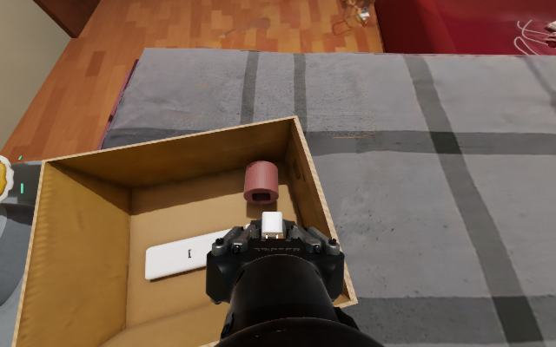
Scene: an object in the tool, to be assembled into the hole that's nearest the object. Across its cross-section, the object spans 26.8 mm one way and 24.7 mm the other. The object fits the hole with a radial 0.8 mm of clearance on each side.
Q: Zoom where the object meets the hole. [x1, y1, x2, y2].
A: [230, 150, 330, 250]
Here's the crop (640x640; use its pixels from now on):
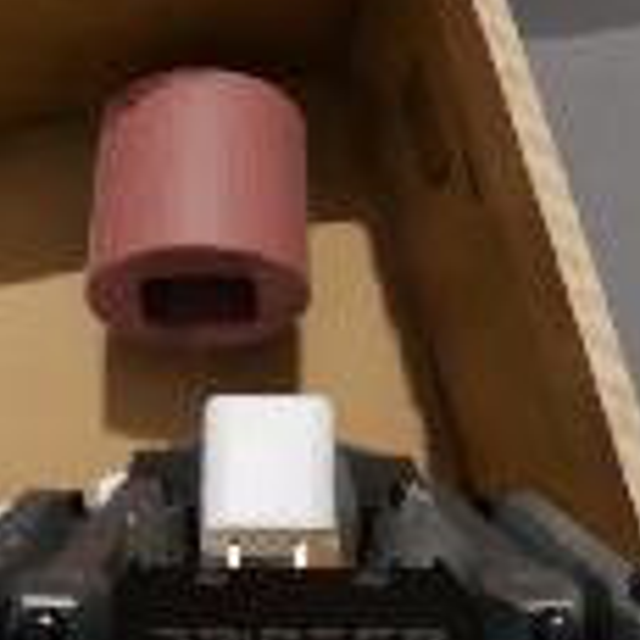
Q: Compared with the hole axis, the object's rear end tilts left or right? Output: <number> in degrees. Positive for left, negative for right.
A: 1
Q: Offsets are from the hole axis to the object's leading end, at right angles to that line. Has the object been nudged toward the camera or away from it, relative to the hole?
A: Toward it
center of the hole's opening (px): [199, 301]
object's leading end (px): [267, 411]
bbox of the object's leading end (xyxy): [206, 390, 330, 429]
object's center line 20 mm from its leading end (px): [266, 505]
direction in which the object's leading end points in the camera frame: [-0.01, -0.84, 0.55]
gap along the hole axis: 0.0322 m
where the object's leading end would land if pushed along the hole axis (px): [265, 279]
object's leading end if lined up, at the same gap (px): [196, 431]
